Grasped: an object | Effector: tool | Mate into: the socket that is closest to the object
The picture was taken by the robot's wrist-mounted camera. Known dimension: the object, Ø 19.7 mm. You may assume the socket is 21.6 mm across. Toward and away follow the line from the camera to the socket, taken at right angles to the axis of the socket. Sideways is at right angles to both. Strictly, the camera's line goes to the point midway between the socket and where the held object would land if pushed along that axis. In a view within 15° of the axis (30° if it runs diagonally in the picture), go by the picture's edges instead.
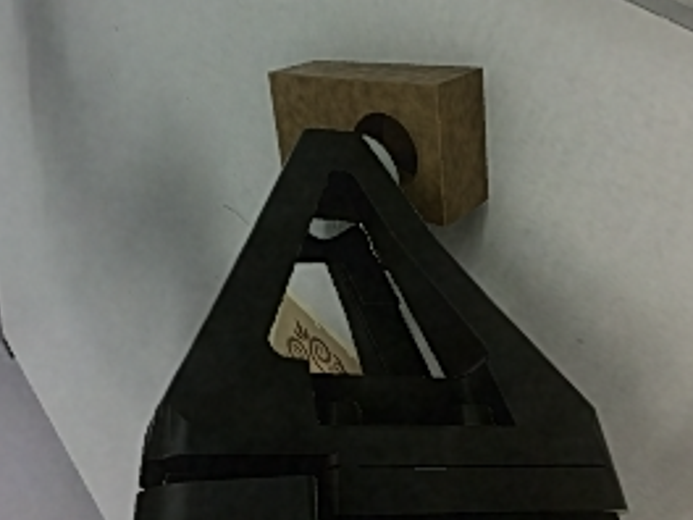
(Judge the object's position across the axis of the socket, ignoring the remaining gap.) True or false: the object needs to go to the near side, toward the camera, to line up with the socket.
True
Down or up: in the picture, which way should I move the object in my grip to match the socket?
up
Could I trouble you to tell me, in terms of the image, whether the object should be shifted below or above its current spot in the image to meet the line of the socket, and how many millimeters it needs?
Above, 3 mm
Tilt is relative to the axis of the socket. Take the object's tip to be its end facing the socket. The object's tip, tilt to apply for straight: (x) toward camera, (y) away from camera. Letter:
y
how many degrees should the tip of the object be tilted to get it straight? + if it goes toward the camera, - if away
-7°
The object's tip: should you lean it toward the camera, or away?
away
